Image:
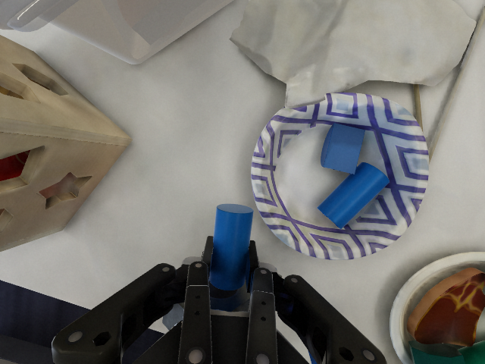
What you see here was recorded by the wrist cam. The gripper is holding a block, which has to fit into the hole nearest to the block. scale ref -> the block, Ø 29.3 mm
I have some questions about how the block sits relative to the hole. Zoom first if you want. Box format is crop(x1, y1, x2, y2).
crop(150, 180, 290, 320)
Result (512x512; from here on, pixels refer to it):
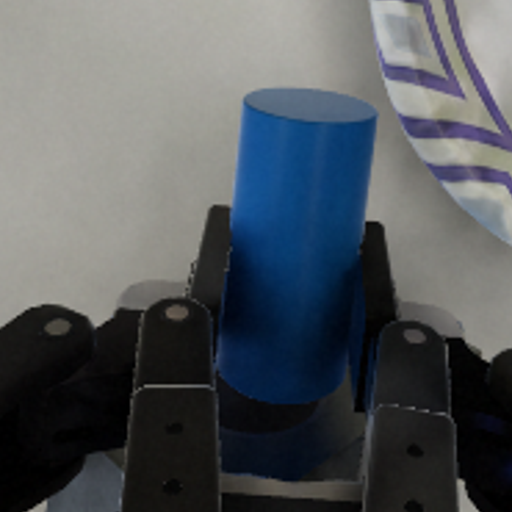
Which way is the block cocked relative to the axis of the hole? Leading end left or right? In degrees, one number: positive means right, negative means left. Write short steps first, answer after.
Leading end at [281, 363]
50 mm back along its center line: [305, 148]
If it were straight, that would be at [308, 148]
The difference has a component of 2.5 px left
At about 4.62 px/mm, that's 2.5 / 4.62 = 0.5 mm
Its rear end leans asin(0.5 / 50) = 1° that way, so its leading end points right
=> 1
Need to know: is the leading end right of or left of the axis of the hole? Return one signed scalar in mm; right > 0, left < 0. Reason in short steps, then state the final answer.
Leading end at [281, 363], hole at [253, 388]
Gap along the axis ≈ 6.9 mm
Pushed straight in, it lands at [278, 392]
Its miss has a component of 24.8 px right
Scale that way ≈ 4.44 px/mm
Offset = 24.8 / 4.44 = 5.6 mm
=> 5.6
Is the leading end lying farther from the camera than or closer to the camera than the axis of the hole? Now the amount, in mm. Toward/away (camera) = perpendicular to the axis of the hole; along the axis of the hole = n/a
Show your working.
Leading end at [281, 363], hole at [253, 388]
Gap along the axis ≈ 6.9 mm
Pushed straight in, it lands at [278, 392]
Its miss has a component of 1.2 px closer to the camera
Scale that way ≈ 2.75 px/mm
Offset = 1.2 / 2.75 = 0.4 mm
=> Closer, 0.4 mm
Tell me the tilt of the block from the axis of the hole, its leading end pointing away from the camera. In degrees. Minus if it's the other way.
0
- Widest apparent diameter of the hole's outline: 134 px
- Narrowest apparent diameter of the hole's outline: 83 px
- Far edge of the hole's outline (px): [259, 350]
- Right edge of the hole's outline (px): [320, 395]
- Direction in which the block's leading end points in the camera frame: [-0.11, 0.99, 0.12]
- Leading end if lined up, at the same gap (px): [257, 359]
